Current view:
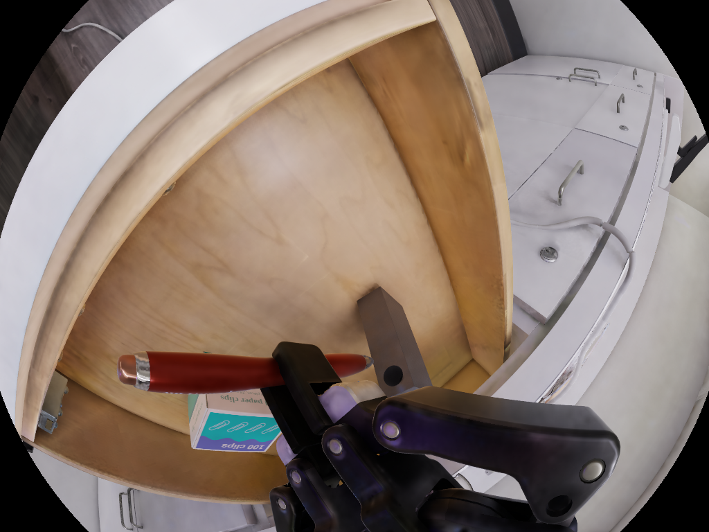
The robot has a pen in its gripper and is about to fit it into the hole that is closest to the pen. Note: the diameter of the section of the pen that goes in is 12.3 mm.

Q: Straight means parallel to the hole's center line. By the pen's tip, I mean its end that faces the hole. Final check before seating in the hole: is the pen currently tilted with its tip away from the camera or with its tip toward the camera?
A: It is tilted with its tip 12° away from the camera.
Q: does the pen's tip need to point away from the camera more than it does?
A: no
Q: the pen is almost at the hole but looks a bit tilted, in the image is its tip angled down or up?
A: its tip is angled up.
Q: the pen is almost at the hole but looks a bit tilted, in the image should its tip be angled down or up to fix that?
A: its tip should be angled down.
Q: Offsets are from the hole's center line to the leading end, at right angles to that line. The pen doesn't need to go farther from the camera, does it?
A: No, it doesn't.
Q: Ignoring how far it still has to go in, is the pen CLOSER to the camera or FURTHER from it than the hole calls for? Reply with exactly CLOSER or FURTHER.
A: FURTHER
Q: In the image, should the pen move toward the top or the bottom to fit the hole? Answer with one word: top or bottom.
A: bottom
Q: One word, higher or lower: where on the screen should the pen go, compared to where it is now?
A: lower
